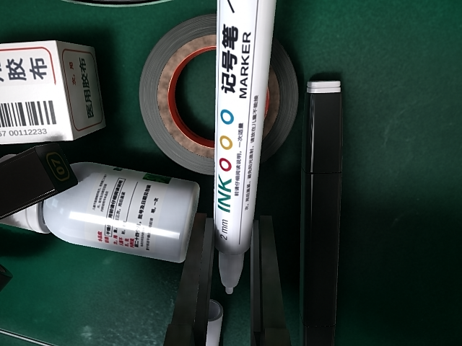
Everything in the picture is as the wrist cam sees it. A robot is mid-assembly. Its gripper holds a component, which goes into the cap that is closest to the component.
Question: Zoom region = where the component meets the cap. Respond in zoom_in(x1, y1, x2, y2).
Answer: zoom_in(150, 196, 300, 346)
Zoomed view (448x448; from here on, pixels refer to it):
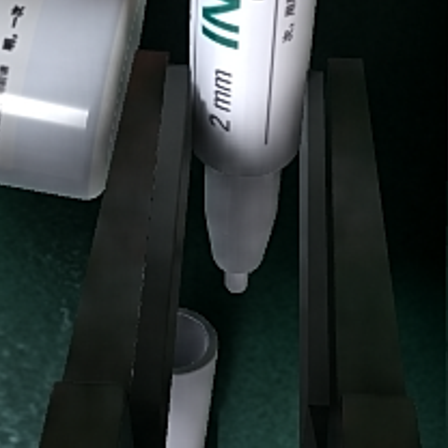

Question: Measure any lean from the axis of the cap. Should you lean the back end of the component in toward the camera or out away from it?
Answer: away

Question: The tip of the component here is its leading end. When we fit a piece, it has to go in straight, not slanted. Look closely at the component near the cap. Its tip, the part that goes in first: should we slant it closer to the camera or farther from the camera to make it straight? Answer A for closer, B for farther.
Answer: A

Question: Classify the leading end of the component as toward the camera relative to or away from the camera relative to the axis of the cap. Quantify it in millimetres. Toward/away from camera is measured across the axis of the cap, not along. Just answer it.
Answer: 5.0 mm toward

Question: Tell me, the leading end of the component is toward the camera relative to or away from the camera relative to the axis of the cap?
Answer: Toward

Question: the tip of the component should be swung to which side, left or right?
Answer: left

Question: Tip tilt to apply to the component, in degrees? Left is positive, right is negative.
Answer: +3°
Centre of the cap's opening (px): [172, 339]
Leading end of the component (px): [235, 288]
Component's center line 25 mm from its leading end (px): [242, 173]
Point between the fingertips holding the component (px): [246, 98]
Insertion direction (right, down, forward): [-0.10, 0.91, 0.41]
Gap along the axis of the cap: 16.2 mm
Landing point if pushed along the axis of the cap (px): [225, 370]
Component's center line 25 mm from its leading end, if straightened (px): [253, 149]
